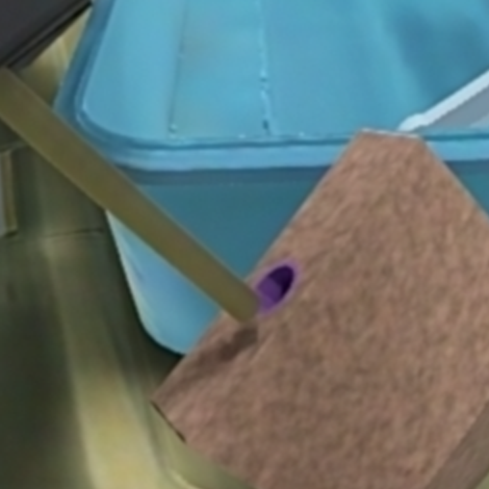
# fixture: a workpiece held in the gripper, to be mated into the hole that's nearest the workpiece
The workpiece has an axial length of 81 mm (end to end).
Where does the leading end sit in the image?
(249, 308)
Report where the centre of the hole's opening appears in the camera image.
(273, 287)
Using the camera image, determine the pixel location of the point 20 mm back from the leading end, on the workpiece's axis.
(136, 213)
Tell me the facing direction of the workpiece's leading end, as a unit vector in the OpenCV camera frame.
[0.69, 0.64, 0.33]
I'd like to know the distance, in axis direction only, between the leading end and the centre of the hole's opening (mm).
3.6 mm
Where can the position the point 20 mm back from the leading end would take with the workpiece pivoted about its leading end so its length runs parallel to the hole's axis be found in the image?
(135, 214)
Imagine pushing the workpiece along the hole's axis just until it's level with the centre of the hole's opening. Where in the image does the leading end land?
(267, 323)
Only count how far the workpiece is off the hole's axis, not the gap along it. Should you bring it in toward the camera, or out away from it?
Out away from it
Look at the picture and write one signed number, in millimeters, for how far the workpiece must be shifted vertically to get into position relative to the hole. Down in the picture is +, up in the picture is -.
-4.2 mm
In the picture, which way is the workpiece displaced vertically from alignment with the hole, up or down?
Down
